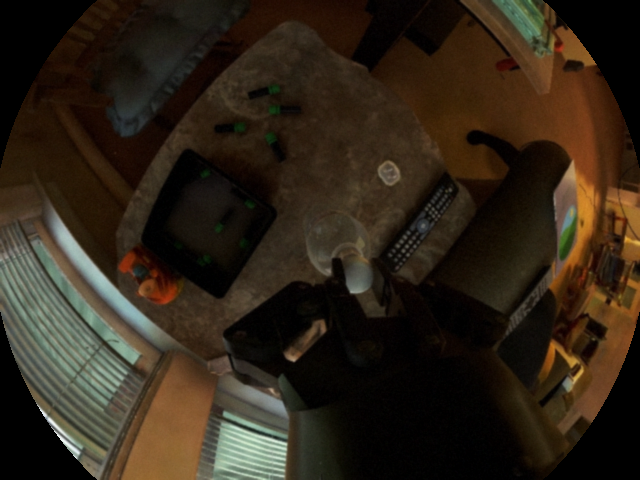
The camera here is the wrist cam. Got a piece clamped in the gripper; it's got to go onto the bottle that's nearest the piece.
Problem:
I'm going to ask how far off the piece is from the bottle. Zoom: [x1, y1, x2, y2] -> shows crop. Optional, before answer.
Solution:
[290, 210, 390, 310]
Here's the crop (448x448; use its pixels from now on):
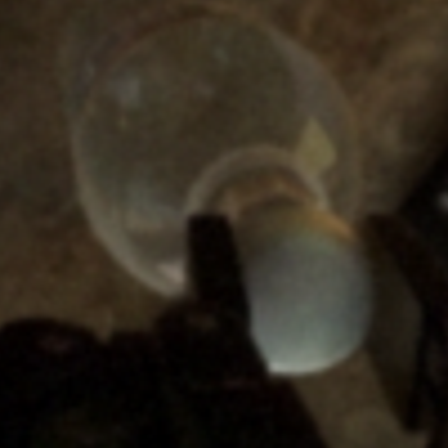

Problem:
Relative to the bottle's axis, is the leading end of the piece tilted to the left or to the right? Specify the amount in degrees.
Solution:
6° right

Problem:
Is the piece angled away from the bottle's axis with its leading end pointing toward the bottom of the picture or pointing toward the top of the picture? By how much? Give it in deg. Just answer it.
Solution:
2° down

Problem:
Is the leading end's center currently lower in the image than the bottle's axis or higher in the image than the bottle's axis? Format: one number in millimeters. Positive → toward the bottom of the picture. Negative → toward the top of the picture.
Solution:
3.5

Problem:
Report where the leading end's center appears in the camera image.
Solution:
(291,280)

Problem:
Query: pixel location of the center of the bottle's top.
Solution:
(275,242)

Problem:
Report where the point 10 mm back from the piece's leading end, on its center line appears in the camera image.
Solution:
(301,302)

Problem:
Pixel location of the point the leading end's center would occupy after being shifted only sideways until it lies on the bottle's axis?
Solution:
(288,262)

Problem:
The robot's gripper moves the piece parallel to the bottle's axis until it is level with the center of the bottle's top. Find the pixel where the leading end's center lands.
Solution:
(278,260)
